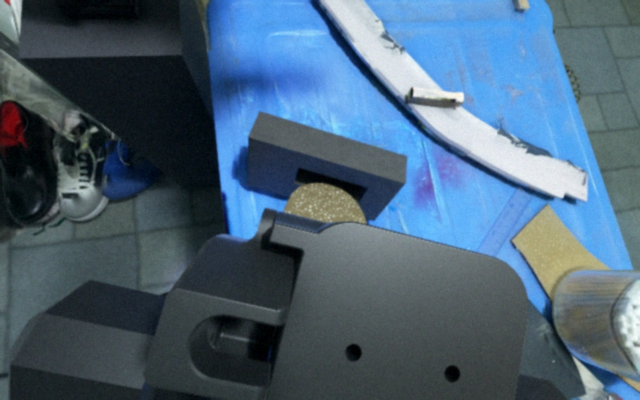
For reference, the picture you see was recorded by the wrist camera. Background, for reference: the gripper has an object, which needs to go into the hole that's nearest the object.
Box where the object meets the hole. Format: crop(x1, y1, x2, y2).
crop(240, 110, 390, 260)
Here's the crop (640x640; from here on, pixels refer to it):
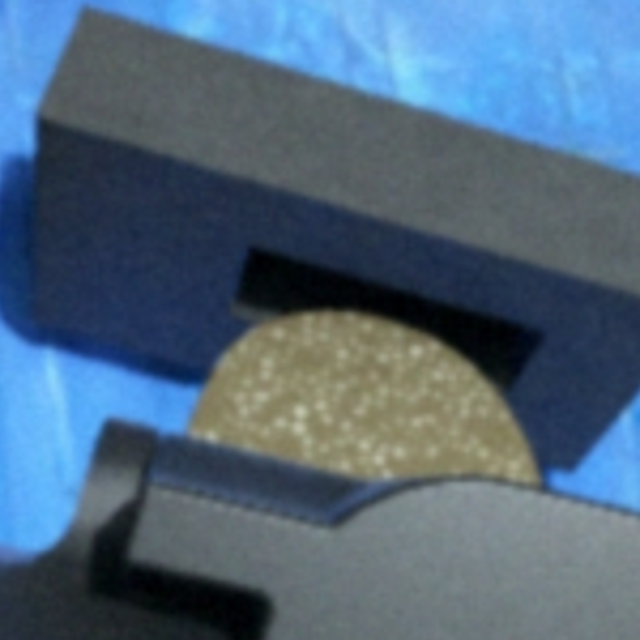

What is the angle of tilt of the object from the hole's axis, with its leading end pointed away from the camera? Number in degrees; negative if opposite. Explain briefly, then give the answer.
If it were straight, the object would be seen about 55° from end-on
It's seen about 51° from end-on
Its tail end leans 55 - 51 = 4° closer to the camera, so its leading end points farther from the camera
Answer: 4

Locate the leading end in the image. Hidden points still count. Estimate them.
[377, 344]

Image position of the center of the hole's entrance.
[382, 324]

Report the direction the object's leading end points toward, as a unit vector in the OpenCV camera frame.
[0.17, -0.78, 0.60]

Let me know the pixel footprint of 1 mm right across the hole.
5.3

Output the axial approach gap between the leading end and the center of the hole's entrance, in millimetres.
3.9 mm

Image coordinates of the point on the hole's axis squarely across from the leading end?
[379, 340]

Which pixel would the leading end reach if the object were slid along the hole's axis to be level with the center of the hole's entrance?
[381, 328]

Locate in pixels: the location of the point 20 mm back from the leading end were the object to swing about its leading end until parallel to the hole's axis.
[359, 434]
